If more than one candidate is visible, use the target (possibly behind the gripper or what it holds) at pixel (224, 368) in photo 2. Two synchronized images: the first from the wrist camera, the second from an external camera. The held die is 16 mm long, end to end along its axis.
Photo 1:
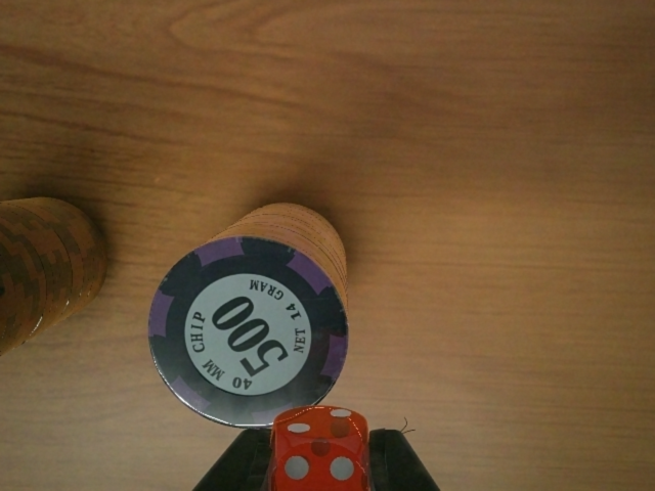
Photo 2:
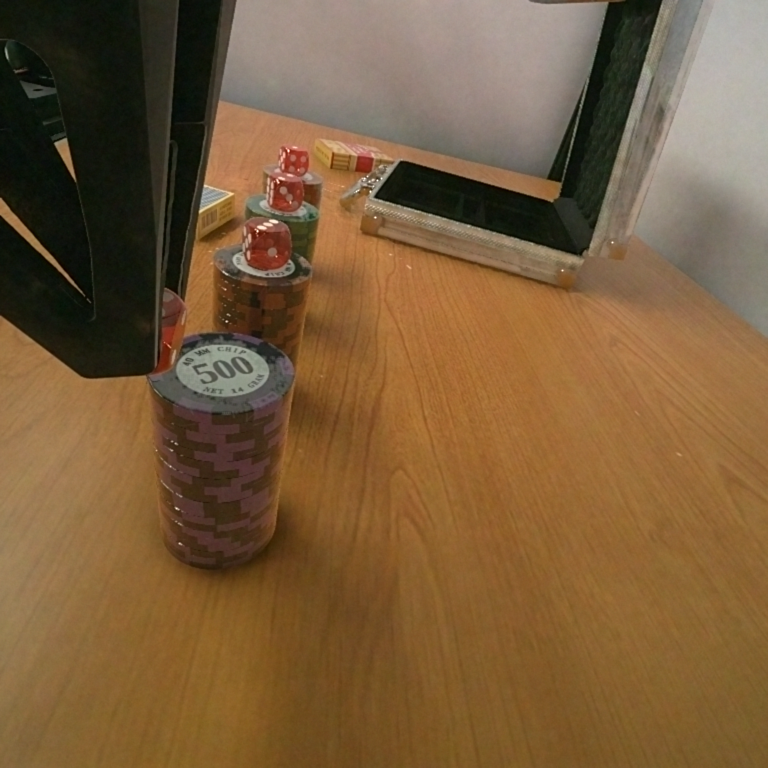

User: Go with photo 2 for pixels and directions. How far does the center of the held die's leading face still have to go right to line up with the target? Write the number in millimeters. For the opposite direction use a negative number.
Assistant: +19.9

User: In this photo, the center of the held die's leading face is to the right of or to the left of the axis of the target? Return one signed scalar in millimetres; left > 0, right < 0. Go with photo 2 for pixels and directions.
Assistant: +19.9

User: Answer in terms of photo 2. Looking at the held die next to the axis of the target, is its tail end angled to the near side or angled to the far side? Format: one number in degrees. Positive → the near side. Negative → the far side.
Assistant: +2

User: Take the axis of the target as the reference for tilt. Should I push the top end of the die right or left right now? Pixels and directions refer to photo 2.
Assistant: Left

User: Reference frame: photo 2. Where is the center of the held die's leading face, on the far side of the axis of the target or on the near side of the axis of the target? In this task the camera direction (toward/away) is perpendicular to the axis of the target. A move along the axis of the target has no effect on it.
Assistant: Near side
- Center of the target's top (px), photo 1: [247, 335]
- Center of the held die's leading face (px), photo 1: [320, 446]
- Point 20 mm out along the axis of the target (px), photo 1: [227, 375]
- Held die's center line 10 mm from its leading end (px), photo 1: [319, 472]
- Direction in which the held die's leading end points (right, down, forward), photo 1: [0.00, -0.05, 1.00]
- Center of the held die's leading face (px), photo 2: [141, 356]
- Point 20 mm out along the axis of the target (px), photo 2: [226, 307]
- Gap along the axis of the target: 11.7 mm
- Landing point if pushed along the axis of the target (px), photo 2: [144, 393]
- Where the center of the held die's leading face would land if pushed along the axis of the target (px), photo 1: [322, 416]

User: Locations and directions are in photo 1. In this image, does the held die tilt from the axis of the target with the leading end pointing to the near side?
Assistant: No

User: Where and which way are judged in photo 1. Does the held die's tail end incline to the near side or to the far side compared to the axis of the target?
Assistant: Near side
